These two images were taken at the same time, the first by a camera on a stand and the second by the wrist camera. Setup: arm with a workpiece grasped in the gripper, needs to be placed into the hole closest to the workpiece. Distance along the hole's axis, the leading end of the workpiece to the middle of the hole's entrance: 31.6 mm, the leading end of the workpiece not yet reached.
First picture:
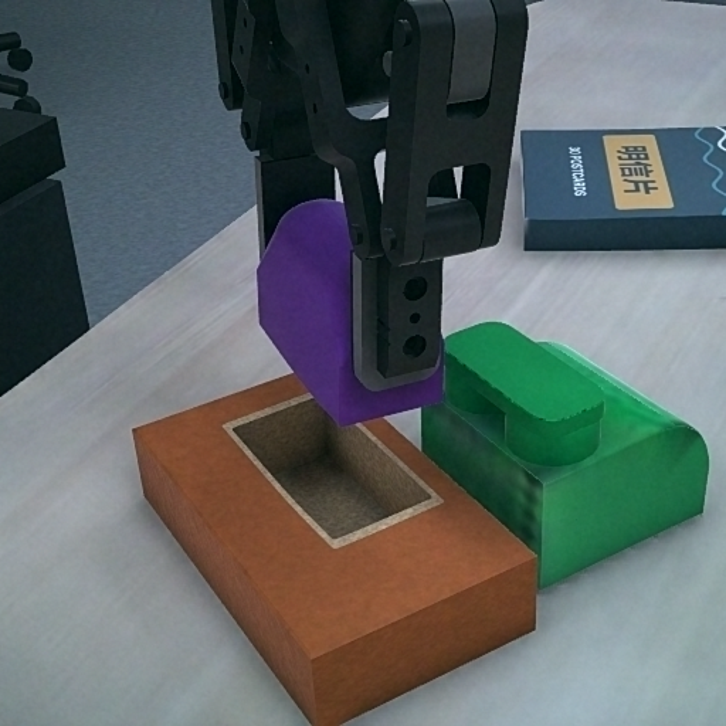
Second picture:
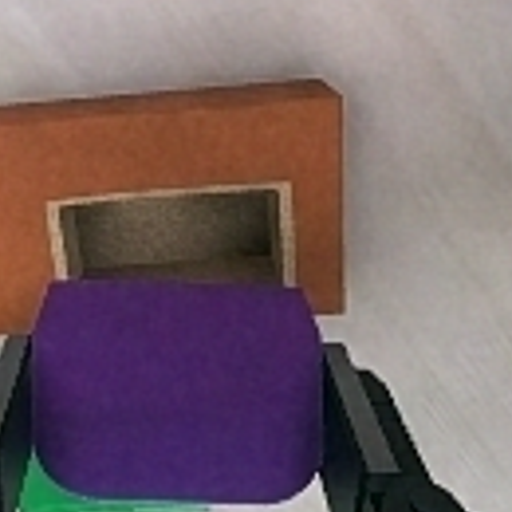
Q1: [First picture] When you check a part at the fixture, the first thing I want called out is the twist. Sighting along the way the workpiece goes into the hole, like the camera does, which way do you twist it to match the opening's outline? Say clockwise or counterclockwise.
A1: counterclockwise

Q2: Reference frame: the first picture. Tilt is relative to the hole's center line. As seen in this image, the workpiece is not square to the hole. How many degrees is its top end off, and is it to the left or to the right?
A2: 4 degrees, to the right

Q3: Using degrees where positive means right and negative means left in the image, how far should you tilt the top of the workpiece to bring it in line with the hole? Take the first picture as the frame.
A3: -4°

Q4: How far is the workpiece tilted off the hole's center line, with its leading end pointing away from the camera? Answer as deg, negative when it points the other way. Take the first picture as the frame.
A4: -1

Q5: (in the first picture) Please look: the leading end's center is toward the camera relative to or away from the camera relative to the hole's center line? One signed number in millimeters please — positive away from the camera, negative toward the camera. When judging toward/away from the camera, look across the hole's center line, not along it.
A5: 3.1

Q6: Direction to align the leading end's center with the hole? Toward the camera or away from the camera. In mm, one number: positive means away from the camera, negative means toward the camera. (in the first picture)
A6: -3.1

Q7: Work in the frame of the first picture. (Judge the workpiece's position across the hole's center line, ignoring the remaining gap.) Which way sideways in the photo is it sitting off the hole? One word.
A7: right

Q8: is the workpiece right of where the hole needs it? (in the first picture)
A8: yes
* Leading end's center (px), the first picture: (344, 363)
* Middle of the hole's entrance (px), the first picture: (326, 461)
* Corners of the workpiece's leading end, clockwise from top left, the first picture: (256, 325), (351, 306), (443, 406), (337, 431)
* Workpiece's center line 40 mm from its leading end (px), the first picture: (345, 235)
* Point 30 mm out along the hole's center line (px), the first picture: (319, 376)
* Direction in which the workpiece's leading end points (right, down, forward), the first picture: [-0.01, 0.86, 0.51]
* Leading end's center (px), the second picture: (174, 333)
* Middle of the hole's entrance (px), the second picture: (172, 247)
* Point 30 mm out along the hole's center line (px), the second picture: (174, 300)
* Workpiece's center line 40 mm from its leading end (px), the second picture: (177, 465)
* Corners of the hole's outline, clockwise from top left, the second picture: (57, 203), (280, 187), (284, 290), (70, 304)
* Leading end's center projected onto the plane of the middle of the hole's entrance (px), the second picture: (172, 272)
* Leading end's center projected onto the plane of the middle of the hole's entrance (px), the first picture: (351, 453)

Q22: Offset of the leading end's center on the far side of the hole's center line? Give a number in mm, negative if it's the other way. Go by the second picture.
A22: 8.1

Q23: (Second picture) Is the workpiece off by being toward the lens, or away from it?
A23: Away from the lens, 8.1 mm.

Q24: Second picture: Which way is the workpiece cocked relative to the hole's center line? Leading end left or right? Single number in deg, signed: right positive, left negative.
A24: 0
